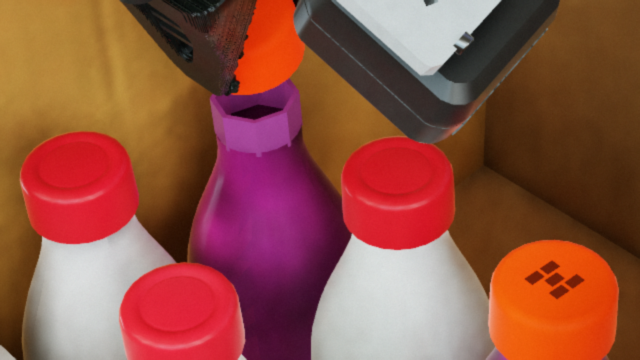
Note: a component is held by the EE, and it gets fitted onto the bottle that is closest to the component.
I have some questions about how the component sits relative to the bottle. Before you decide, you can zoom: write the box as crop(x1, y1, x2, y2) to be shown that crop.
crop(170, 0, 330, 160)
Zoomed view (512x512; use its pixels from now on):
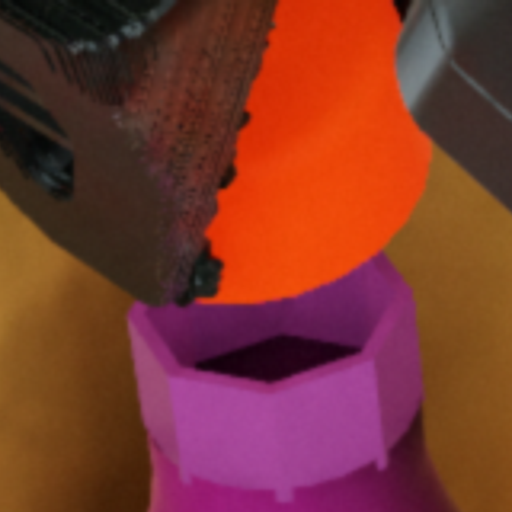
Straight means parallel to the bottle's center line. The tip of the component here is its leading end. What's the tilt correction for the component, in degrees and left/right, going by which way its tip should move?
6° left
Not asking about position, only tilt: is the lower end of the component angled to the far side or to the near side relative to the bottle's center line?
far side
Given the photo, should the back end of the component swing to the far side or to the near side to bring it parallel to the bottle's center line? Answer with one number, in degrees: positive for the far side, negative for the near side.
12
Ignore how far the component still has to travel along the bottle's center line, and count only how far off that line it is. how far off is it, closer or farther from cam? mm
farther, 3 mm
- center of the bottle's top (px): (270,303)
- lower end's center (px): (257,166)
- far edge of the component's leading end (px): (237,38)
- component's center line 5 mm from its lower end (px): (246,128)
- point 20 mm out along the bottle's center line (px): (246,117)
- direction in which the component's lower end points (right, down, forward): [0.15, 0.58, 0.80]
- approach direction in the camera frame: [0.07, 0.74, 0.66]
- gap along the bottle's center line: 13 mm
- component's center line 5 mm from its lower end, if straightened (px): (251,119)
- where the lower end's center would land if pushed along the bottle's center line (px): (272,284)
